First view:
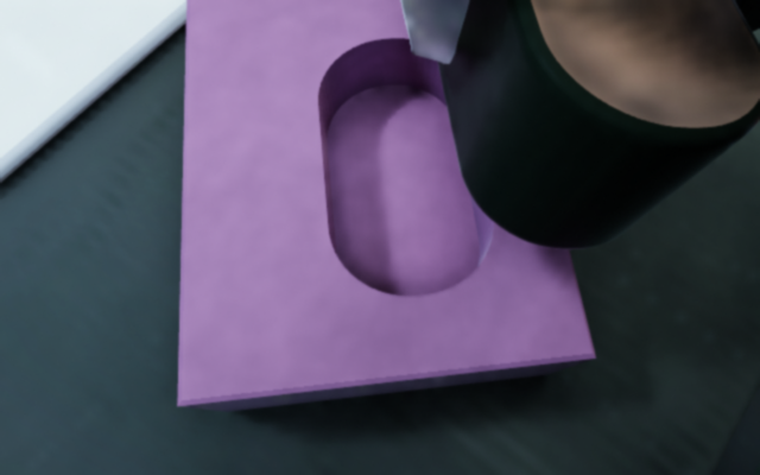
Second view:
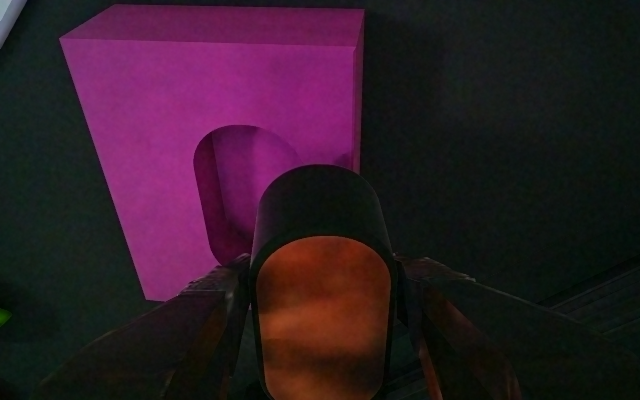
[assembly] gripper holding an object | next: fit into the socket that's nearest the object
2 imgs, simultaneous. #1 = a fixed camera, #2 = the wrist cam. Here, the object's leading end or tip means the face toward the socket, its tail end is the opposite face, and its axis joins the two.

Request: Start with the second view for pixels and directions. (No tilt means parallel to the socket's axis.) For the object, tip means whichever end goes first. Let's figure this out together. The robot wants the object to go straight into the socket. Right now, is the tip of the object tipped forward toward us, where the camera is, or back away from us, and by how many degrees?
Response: Back away from us, 7.9 degrees.

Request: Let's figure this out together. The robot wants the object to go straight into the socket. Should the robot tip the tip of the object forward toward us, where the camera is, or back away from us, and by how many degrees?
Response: Forward toward us, 7.9 degrees.

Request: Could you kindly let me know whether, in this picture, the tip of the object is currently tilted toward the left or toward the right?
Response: The tip is tilted toward the left.

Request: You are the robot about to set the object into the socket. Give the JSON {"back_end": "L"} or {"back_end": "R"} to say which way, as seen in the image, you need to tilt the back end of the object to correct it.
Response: {"back_end": "L"}

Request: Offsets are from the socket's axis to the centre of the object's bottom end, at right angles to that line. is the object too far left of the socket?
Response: no

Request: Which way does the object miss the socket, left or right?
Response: right

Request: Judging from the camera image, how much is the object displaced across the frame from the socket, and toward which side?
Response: 25 mm toward the right
